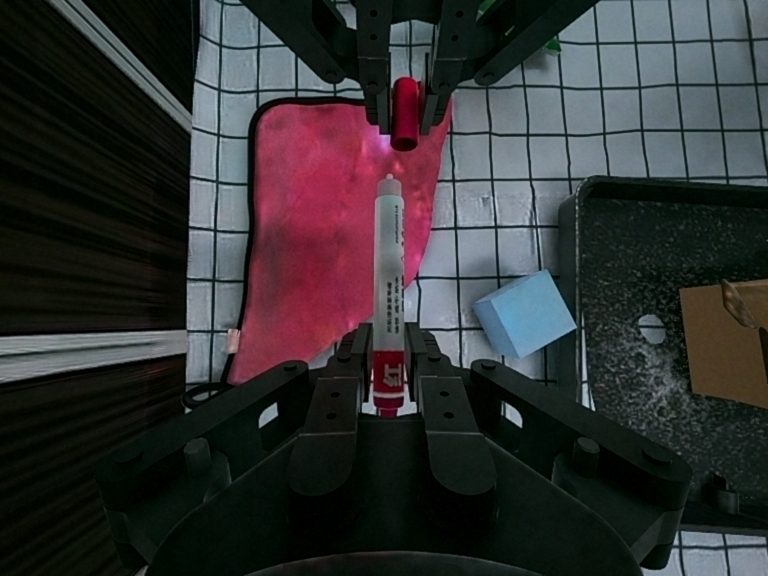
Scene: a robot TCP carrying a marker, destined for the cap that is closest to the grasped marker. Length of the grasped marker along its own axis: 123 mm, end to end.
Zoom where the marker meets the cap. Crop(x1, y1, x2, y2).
crop(270, 80, 450, 260)
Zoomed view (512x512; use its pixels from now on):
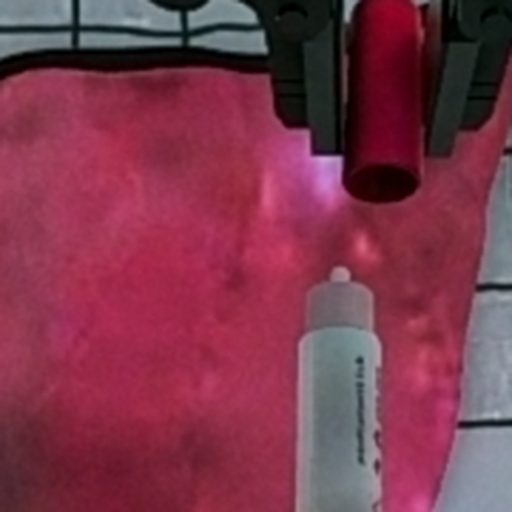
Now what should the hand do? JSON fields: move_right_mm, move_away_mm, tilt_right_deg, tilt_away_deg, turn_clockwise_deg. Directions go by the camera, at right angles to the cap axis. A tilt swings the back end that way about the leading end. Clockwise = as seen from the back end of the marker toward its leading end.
{"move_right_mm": 7.9, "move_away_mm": 8.6, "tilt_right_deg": -1, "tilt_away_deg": 5, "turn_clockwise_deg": 0}
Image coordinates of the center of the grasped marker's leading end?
(339, 267)
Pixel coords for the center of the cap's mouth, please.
(382, 184)
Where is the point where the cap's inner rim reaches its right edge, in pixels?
(417, 184)
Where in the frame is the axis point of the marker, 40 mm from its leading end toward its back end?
(339, 472)
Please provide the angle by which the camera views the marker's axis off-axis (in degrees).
60 degrees
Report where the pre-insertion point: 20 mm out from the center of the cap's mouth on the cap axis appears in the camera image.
(380, 281)
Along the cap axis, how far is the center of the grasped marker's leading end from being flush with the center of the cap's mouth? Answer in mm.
21 mm
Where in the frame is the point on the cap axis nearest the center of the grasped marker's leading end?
(380, 287)
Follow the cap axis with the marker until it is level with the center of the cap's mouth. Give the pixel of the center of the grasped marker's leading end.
(341, 160)
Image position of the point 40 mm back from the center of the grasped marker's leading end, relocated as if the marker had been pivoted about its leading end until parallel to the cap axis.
(335, 477)
